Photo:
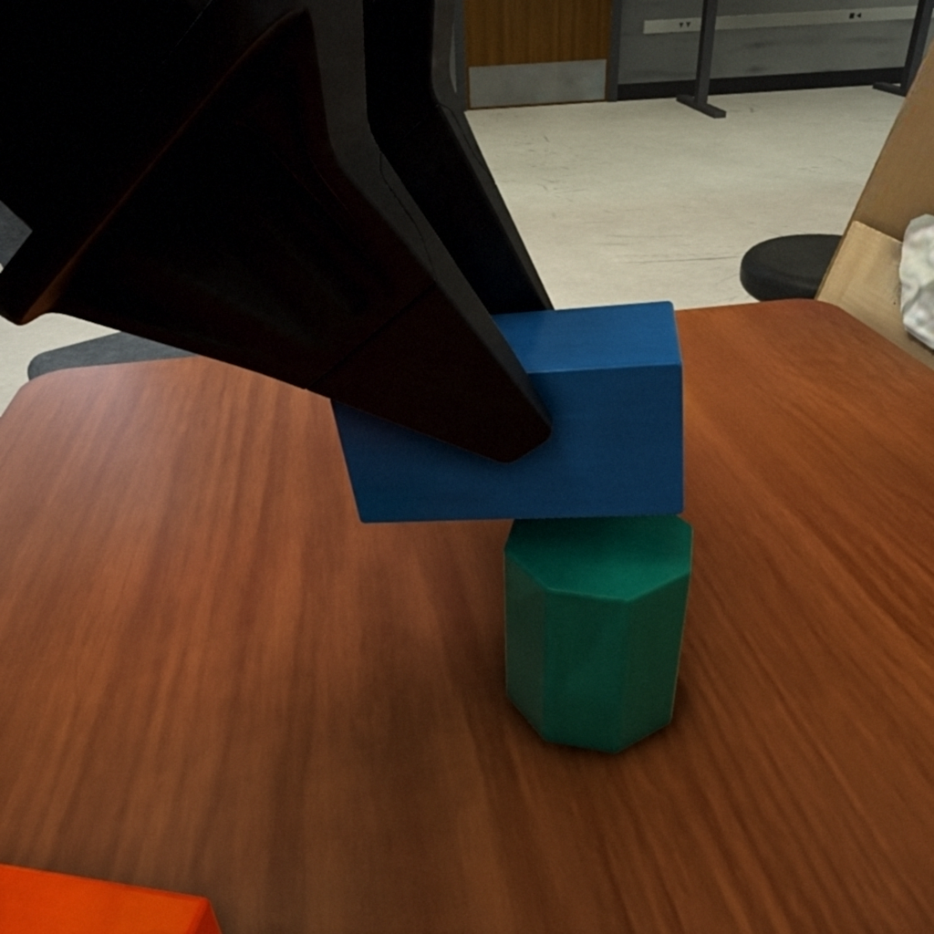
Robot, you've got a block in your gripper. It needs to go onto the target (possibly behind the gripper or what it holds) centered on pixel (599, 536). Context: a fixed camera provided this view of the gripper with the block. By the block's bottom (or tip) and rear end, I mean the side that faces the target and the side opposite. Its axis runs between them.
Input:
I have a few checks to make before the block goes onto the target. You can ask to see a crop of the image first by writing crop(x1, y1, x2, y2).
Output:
crop(330, 310, 830, 810)
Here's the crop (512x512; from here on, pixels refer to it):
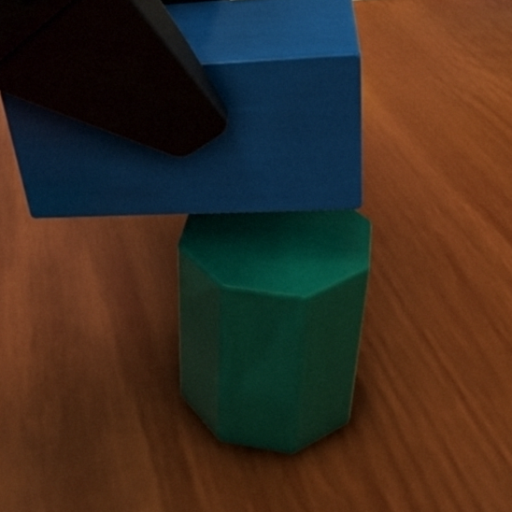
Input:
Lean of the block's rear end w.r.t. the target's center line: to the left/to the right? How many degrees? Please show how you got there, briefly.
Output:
Bottom at (197, 173)
10 mm back along its center line: (191, 127)
If it were straight, that would be at (197, 128)
The difference has a component of 5.7 px to the left
At about 5.44 px/mm, that's 5.7 / 5.44 = 1.0 mm
Its rear end leans asin(1.0 / 10) = 6° that way, so its bottom points to the right
Final answer: 6 deg left
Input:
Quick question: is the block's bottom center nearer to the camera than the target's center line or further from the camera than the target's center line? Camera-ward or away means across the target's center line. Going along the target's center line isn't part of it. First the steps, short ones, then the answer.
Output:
Bottom at (197, 173), target at (275, 231)
Gap along the axis ≈ 9.1 mm
Pushed straight on, it lands at (197, 212)
Its miss has a component of 16.6 px further from the camera
Scale that way ≈ 3.09 px/mm
Offset = 16.6 / 3.09 = 5.4 mm
Final answer: Further
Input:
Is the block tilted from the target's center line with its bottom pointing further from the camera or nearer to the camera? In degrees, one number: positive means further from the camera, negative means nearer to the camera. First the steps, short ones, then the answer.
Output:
If it were straight, the block would be seen about 57° from end-on
It's seen about 59° from end-on
Its rear end leans 59 - 57 = 2° further from the camera, so its bottom points nearer to the camera
Final answer: -2
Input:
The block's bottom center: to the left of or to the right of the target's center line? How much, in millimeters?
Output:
14.9 mm left
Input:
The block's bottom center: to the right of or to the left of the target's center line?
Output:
Left
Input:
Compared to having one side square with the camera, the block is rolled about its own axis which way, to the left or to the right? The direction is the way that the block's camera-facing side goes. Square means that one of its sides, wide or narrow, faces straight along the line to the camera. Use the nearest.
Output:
Left
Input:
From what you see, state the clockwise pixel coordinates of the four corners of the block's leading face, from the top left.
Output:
(64, 143), (353, 130), (363, 211), (30, 220)
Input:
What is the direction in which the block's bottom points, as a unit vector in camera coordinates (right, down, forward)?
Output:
[0.14, 0.85, 0.50]
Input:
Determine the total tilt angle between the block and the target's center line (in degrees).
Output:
6
